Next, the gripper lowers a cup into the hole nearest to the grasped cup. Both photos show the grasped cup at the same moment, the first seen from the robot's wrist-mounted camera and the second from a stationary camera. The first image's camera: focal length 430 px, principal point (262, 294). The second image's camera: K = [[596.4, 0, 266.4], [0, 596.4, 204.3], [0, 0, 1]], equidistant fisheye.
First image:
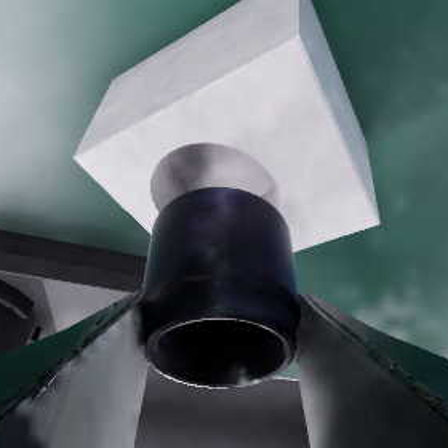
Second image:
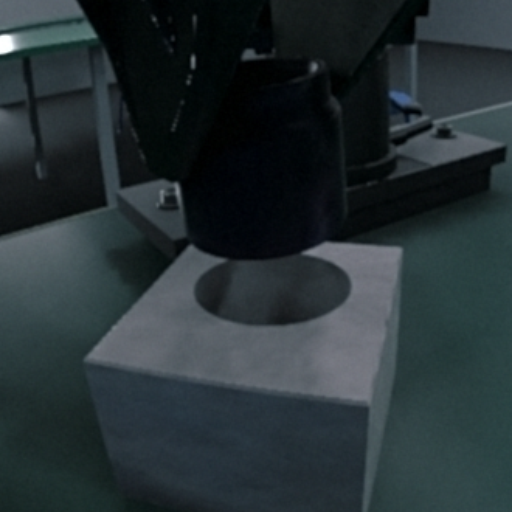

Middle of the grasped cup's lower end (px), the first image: (222, 240)
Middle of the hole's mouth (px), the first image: (216, 201)
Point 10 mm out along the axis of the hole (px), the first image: (212, 223)
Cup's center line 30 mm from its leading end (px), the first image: (222, 334)
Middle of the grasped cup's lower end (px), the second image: (265, 222)
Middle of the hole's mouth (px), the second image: (272, 285)
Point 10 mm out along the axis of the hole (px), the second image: (270, 250)
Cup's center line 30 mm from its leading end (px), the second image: (248, 99)
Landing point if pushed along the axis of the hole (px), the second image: (270, 295)
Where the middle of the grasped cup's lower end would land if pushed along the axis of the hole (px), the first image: (229, 193)
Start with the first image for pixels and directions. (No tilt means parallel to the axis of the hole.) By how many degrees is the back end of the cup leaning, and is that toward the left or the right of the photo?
6°, toward the right.
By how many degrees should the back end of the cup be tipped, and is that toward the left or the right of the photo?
6°, toward the left.
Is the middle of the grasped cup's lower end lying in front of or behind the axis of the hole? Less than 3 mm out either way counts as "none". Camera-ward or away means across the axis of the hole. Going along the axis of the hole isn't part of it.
In front
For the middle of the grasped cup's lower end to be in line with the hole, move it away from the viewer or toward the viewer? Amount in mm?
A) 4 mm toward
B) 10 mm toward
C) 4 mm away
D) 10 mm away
C
